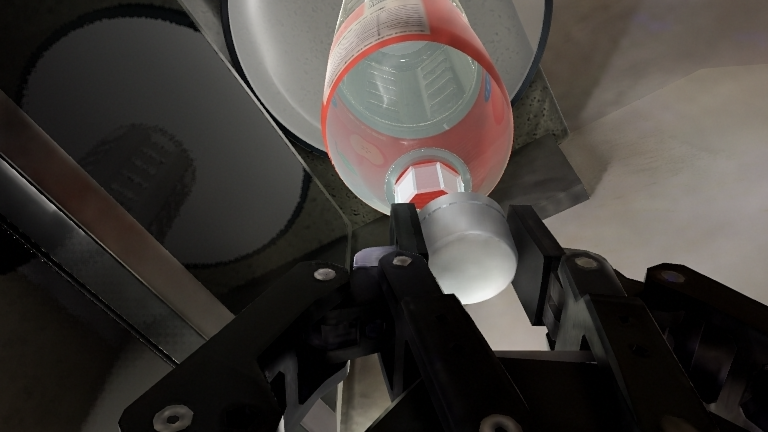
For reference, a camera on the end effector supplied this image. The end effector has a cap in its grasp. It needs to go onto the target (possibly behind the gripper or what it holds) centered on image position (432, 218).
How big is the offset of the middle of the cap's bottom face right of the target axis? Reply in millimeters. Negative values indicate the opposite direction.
7.8
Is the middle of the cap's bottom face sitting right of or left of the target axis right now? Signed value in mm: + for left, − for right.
-7.8
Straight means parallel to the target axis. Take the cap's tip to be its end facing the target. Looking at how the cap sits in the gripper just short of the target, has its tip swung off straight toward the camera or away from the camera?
Its tip has swung 5° toward the camera.
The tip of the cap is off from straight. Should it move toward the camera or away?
away
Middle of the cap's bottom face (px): (458, 229)
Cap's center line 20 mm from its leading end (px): (469, 272)
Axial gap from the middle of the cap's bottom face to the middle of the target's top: 7.0 mm
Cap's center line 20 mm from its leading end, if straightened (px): (467, 268)
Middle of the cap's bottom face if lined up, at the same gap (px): (434, 230)
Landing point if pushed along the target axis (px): (456, 217)
